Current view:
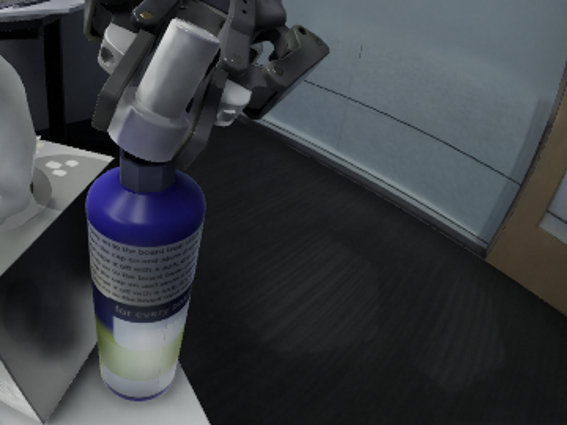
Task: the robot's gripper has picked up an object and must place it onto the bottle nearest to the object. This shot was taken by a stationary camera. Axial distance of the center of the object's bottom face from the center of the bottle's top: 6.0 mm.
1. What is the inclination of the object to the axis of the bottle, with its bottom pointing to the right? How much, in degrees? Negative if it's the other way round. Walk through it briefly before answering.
Bottom at (141, 138)
30 mm back along its center line: (176, 70)
If it were straight, that would be at (144, 61)
The difference has a component of 32.2 px to the right
At about 2.88 px/mm, that's 32.2 / 2.88 = 11.2 mm
Its rear end leans asin(11.2 / 30) = 22° that way, so its bottom points to the left
Answer: -22
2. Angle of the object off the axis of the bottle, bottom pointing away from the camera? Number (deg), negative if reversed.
4
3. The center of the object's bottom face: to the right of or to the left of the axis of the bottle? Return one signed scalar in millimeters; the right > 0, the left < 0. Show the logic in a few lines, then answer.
Bottom at (141, 138), bottle at (147, 152)
Gap along the axis ≈ 6.0 mm
Pushed straight on, it lands at (141, 152)
Its miss has a component of 6.4 px to the left
Scale that way ≈ 2.56 px/mm
Offset = 6.4 / 2.56 = 2.5 mm
Answer: -2.5
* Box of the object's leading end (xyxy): [106, 116, 175, 162]
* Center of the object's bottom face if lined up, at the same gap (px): (148, 138)
